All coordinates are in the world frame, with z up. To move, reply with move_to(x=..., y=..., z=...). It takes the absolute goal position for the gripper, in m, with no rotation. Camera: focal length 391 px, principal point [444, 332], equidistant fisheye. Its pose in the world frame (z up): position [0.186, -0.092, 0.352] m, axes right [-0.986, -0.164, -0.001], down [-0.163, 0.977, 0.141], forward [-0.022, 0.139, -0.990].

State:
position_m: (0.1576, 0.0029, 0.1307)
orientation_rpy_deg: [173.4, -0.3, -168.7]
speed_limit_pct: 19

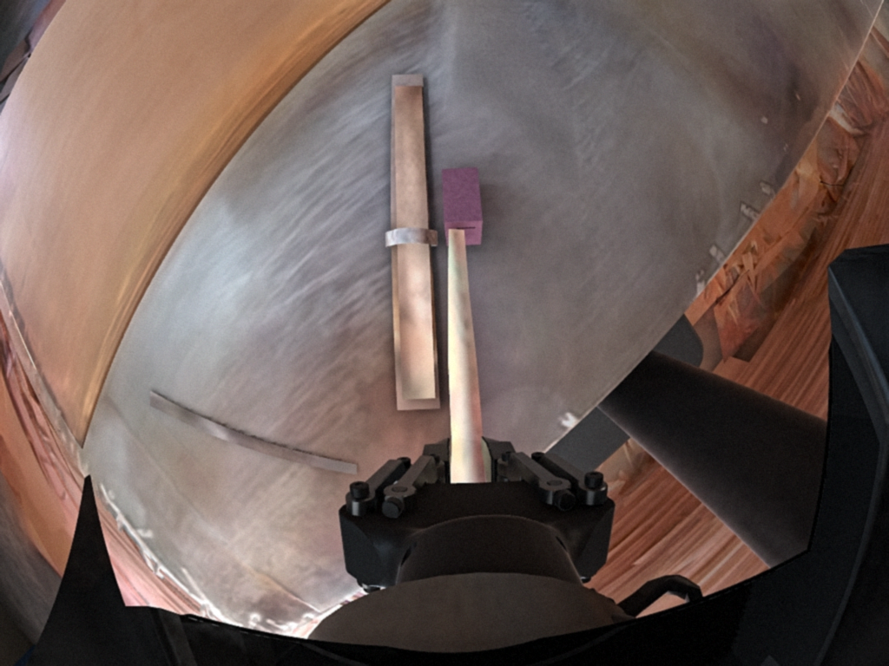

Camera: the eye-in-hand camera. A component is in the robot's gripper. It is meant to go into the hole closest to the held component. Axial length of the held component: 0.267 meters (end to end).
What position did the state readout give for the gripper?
(0.1576, 0.0029, 0.1307)
